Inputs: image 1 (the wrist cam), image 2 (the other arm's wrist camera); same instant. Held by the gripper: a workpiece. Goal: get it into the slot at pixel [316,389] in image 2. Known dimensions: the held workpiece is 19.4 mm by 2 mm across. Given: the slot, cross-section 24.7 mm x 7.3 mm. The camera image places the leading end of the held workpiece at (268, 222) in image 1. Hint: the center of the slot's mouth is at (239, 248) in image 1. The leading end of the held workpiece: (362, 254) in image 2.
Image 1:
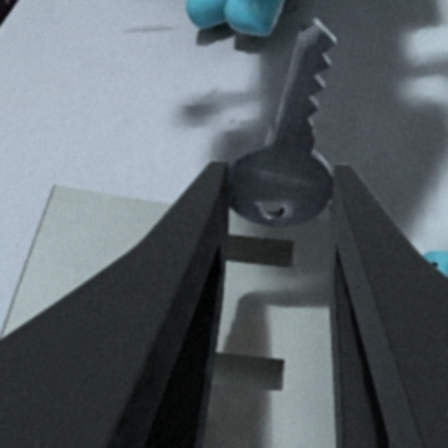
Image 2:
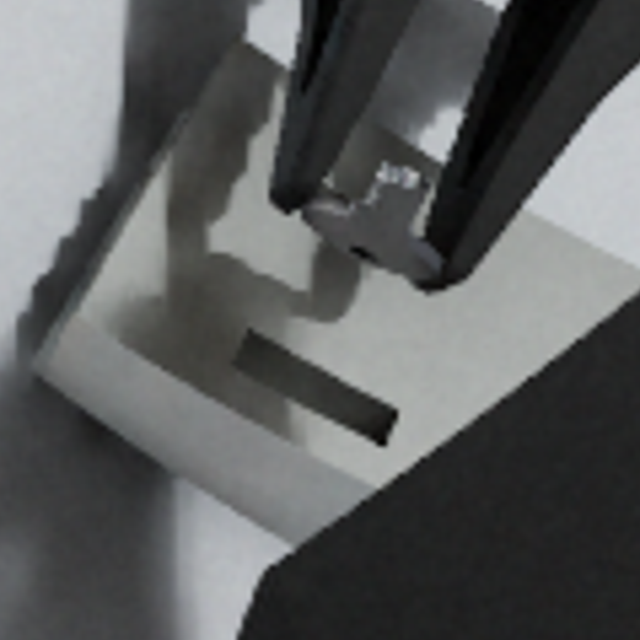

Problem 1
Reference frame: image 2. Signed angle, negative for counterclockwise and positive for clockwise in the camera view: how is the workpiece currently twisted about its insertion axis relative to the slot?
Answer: -2.0°

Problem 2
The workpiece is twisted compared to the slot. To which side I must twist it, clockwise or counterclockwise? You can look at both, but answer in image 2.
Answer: Clockwise

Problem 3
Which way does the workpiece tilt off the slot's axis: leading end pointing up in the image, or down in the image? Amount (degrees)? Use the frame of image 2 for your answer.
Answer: up, 14.1 deg

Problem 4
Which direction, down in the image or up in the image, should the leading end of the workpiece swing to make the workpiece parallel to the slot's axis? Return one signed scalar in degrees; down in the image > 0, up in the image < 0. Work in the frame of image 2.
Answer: 14.1

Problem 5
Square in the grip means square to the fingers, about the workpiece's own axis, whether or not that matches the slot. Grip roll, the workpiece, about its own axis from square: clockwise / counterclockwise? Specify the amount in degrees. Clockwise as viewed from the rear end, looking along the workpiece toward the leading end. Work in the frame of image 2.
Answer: counterclockwise, 1.1 deg

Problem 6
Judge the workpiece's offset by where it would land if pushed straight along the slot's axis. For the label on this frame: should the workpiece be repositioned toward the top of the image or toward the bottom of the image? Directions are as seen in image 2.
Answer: Bottom

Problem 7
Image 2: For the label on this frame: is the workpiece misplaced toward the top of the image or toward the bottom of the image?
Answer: Top

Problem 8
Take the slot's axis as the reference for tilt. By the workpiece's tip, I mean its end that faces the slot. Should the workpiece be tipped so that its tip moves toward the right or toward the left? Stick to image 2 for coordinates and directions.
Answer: Its tip should move toward the left.

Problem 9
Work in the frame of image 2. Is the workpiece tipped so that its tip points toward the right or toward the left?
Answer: Its tip points toward the right.

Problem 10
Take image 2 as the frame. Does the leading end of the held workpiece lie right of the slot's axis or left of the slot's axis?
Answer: left
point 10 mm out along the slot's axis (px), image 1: (241, 227)
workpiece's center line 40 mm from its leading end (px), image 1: (315, 34)
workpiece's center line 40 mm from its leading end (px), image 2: (407, 183)
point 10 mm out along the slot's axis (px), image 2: (335, 371)
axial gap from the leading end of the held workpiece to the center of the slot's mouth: 29.1 mm
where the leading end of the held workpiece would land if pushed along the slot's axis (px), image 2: (305, 319)
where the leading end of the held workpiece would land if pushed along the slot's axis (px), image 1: (258, 289)

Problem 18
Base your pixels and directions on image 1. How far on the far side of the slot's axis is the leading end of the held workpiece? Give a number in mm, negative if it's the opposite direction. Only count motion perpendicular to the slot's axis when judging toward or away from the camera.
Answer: -10.0
